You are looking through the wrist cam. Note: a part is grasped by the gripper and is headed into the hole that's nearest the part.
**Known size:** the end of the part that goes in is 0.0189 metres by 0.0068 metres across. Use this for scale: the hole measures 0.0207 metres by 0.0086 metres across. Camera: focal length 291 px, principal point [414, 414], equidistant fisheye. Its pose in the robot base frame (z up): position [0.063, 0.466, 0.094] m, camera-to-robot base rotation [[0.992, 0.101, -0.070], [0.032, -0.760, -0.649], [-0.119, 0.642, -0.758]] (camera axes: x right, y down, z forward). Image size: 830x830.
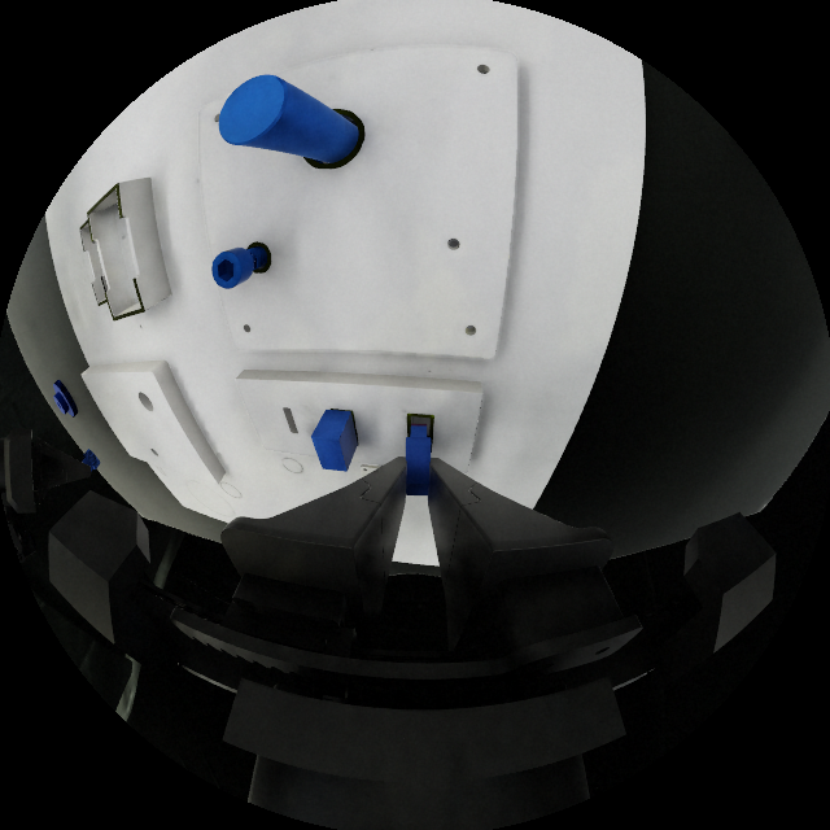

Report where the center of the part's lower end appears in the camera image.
[418, 437]
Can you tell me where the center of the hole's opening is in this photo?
[420, 434]
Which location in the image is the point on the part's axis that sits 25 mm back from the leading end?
[417, 486]
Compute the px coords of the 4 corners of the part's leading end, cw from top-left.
[411, 423], [427, 423], [425, 450], [411, 450]
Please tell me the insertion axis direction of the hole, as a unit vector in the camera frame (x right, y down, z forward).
[0.12, -0.64, 0.76]
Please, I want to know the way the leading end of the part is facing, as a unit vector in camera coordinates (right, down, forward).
[0.03, -0.71, 0.70]
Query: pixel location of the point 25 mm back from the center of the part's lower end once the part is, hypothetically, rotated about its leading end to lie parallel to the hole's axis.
[411, 483]
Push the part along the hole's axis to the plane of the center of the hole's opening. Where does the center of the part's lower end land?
[419, 434]
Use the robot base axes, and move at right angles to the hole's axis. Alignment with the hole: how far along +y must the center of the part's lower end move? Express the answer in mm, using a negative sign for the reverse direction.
-0.1
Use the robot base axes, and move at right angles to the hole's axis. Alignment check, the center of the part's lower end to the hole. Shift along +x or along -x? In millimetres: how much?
+x, 0.4 mm
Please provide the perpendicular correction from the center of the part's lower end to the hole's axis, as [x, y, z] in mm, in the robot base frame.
[0.4, -0.1, 0.0]
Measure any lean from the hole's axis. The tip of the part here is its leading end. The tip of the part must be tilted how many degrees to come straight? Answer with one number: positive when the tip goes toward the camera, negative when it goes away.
-5°
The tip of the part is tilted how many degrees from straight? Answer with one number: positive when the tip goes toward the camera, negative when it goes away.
+5°
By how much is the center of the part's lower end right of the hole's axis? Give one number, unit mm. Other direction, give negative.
-0.4
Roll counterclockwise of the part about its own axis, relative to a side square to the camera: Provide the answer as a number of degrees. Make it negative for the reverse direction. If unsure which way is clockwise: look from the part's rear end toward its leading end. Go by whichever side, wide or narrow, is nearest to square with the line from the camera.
0
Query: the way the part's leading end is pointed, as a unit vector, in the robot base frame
[-0.09, 0.09, -0.99]
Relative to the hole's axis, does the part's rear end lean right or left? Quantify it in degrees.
right, 6°
